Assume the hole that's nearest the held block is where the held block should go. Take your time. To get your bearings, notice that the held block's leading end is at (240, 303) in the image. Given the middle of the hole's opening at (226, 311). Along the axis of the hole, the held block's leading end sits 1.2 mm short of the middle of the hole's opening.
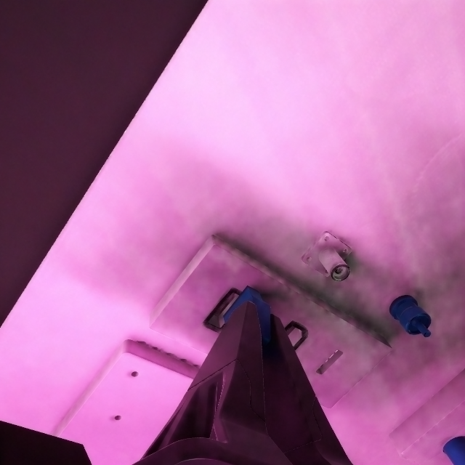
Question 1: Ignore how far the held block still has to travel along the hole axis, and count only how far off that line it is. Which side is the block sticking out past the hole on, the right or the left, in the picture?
right

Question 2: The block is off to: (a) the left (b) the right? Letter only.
b

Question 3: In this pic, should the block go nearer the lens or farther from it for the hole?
Farther

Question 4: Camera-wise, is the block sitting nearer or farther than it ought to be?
nearer
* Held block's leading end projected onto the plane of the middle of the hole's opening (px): (240, 302)
